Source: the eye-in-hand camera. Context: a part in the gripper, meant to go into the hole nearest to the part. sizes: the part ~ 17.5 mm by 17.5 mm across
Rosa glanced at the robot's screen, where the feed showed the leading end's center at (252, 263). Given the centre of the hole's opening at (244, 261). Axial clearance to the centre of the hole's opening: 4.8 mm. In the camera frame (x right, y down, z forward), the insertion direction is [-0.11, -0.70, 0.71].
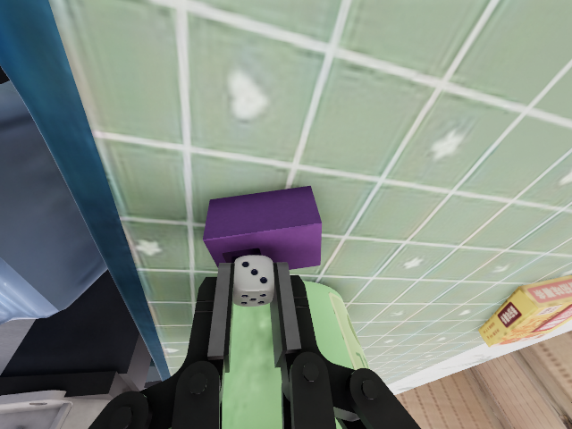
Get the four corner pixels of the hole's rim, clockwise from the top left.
(221, 253), (259, 247), (265, 268), (231, 273)
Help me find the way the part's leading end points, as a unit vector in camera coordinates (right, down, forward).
[-0.10, -0.75, 0.65]
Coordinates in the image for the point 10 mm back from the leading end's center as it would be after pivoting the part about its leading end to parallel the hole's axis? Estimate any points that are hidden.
(253, 282)
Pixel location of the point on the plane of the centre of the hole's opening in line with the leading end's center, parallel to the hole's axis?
(252, 255)
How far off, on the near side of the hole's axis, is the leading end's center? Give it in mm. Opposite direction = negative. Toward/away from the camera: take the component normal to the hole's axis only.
4.4
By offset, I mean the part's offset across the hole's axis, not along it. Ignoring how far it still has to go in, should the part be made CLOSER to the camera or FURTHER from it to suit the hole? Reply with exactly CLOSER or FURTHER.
FURTHER
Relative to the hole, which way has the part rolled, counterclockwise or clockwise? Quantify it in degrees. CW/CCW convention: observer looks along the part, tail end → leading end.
14 deg clockwise
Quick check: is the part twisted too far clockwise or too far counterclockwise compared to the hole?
clockwise
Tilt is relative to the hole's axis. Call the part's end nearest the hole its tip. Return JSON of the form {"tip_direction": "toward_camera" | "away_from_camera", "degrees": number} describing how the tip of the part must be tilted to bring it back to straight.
{"tip_direction": "away_from_camera", "degrees": 4}
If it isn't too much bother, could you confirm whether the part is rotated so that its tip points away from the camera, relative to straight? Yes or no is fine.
No
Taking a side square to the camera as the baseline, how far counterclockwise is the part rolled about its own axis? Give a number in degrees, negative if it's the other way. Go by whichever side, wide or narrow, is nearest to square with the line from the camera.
-4
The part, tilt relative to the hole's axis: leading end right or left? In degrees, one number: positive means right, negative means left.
0
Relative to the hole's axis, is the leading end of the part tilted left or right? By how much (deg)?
0 deg
